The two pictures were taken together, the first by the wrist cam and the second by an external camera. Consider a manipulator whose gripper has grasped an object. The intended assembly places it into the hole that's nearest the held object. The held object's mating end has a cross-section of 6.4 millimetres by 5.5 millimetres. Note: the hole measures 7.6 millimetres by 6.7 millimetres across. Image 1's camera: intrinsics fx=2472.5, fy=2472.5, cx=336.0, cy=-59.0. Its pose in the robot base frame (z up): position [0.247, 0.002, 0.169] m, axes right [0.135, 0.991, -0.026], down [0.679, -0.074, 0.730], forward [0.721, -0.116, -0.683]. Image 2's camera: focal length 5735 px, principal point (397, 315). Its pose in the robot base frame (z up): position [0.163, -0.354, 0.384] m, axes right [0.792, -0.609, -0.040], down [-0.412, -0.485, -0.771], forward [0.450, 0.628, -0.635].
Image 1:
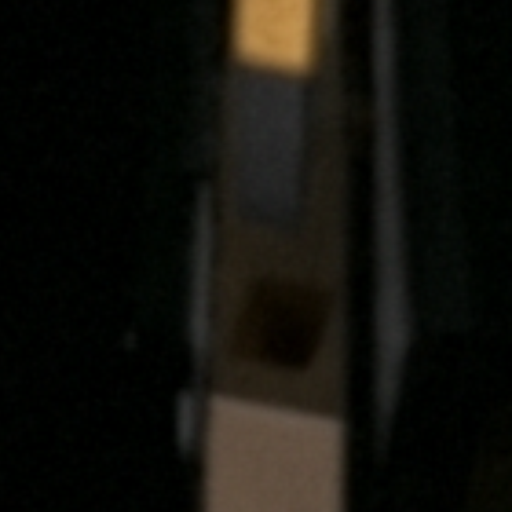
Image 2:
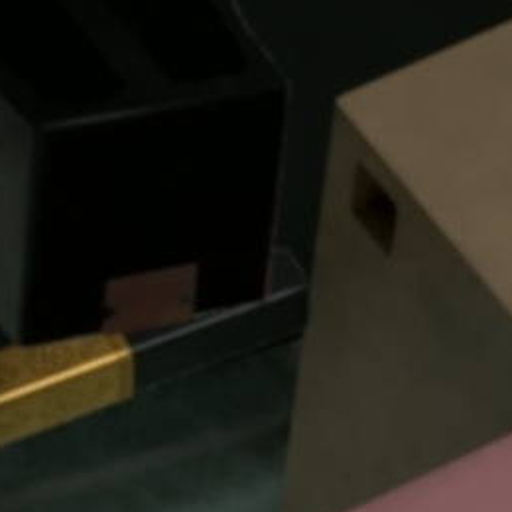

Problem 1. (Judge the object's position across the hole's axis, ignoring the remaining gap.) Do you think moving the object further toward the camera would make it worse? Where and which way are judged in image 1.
No

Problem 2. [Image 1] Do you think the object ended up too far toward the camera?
No

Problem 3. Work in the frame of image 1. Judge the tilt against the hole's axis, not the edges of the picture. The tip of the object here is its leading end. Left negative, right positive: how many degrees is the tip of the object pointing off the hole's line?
-7.2°

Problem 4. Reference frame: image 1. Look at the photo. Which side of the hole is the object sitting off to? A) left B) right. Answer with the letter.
B

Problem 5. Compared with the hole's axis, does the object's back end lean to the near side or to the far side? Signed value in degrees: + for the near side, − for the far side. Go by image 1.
-0.2
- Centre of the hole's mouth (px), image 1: (280, 322)
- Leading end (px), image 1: (277, 199)
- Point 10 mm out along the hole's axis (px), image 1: (267, 242)
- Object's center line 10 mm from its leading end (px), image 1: (281, 110)
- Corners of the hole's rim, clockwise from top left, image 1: (251, 273), (337, 289), (309, 374), (221, 356)
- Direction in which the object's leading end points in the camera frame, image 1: [-0.05, 0.70, 0.71]
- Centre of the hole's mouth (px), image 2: (373, 208)
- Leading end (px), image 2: (300, 286)
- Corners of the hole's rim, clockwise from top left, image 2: (357, 156), (398, 206), (390, 261), (349, 210)
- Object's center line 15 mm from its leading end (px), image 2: (149, 342)
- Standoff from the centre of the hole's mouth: 8 mm
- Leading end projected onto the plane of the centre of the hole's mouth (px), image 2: (374, 252)
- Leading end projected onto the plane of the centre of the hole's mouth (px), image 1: (287, 264)

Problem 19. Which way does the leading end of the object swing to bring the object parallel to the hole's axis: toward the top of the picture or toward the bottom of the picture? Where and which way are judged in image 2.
Up

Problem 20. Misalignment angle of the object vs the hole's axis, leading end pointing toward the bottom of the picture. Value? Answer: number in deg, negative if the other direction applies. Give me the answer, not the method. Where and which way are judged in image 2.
3.8
